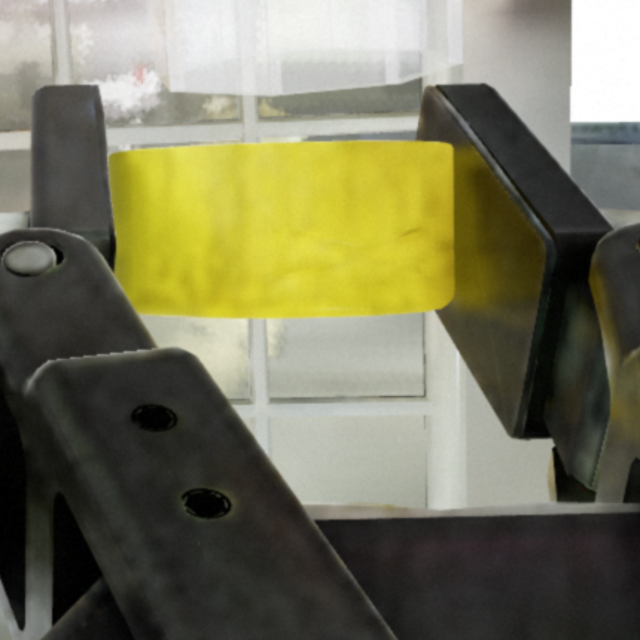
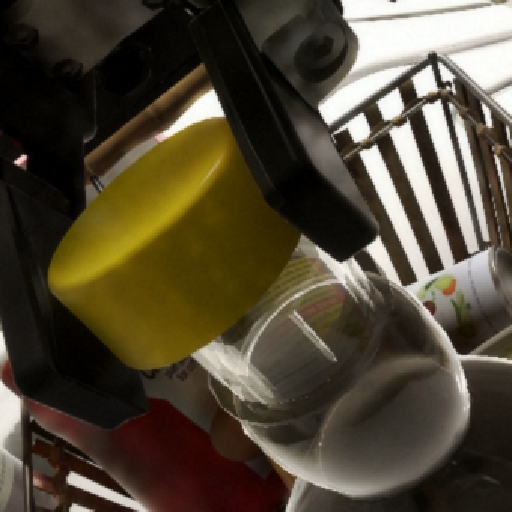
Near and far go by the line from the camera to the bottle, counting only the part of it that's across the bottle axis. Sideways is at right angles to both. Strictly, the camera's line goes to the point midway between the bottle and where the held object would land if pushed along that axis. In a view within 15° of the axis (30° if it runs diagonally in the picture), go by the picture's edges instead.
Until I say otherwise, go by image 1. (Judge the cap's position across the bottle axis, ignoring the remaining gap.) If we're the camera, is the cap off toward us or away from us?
away from us
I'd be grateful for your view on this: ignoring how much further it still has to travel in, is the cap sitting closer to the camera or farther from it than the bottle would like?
farther
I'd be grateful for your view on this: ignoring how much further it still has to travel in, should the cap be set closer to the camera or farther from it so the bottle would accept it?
closer
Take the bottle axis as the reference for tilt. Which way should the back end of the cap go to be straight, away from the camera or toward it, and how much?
Away from the camera, 14 degrees.
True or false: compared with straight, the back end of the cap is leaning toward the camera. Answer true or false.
true
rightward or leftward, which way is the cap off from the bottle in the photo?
leftward
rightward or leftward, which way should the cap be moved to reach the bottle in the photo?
rightward
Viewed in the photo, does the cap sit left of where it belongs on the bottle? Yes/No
Yes
